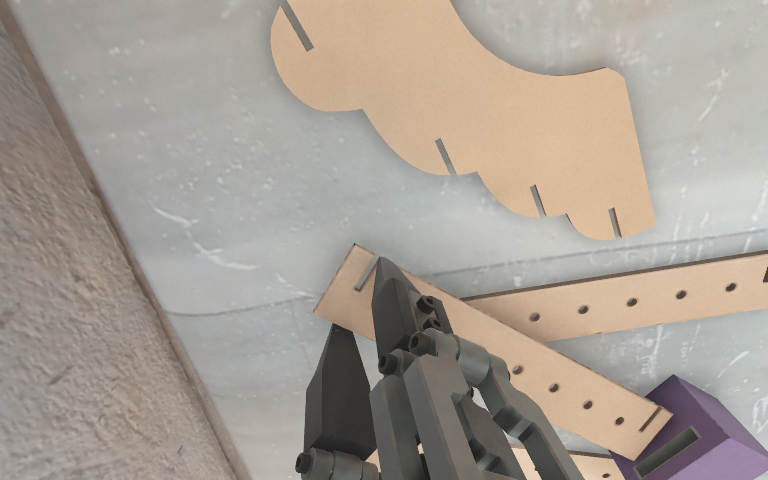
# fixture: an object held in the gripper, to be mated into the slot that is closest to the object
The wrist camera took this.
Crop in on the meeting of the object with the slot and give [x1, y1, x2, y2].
[428, 140, 768, 480]
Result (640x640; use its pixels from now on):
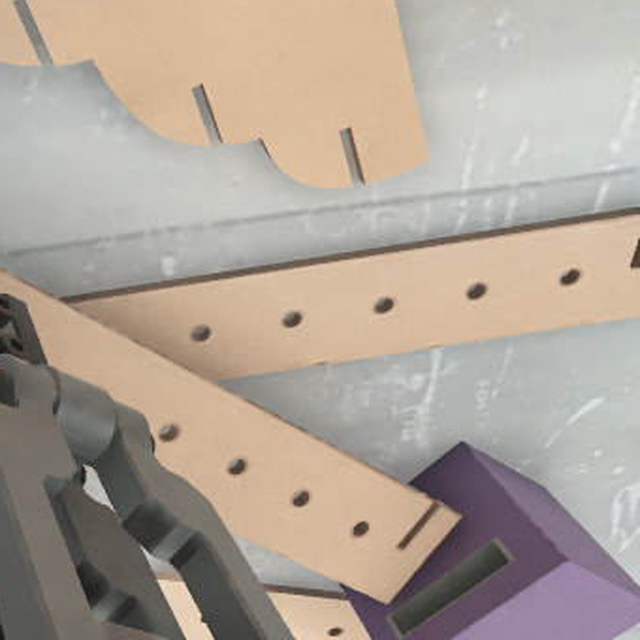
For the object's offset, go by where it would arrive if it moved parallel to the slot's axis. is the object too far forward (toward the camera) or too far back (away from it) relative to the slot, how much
too far back, 7 mm
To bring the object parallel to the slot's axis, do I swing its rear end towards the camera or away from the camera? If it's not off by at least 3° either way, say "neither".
neither
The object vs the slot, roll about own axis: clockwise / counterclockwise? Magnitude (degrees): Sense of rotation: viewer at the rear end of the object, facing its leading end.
Counterclockwise, 12°
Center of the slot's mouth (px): (447, 589)
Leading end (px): (420, 556)
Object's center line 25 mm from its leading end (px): (362, 528)
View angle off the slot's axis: 33°
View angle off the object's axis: 35°
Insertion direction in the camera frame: [0.85, 0.45, 0.28]
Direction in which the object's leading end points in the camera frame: [0.84, 0.46, 0.28]
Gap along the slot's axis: 4 mm
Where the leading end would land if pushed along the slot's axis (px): (428, 561)
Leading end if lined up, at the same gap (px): (438, 585)
